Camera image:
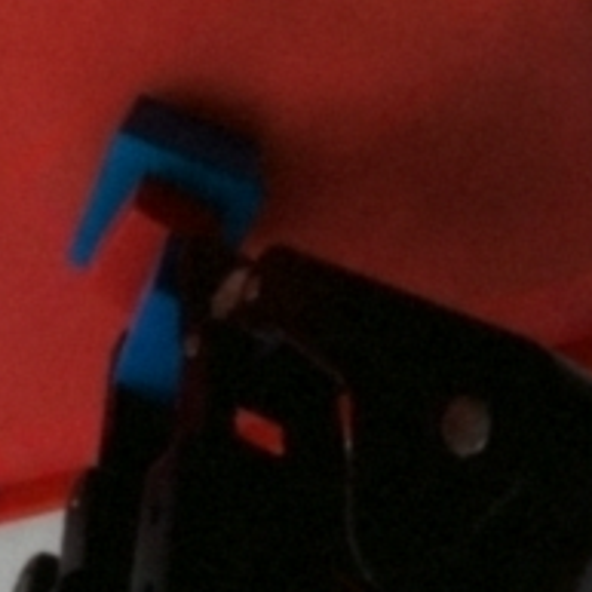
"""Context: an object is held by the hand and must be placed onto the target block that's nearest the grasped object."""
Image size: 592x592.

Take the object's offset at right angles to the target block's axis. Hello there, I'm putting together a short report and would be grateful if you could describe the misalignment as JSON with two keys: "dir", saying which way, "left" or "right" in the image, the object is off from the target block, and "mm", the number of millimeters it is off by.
{"dir": "right", "mm": 14.1}

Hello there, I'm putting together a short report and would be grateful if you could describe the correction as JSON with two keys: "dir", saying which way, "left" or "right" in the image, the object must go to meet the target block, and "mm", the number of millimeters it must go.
{"dir": "left", "mm": 14.1}

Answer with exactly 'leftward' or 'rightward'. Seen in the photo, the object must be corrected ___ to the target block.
leftward

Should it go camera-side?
Yes.

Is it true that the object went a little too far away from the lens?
Yes

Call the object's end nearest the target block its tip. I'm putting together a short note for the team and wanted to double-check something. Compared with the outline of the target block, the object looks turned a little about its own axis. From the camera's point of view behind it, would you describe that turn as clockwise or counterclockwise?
Counterclockwise
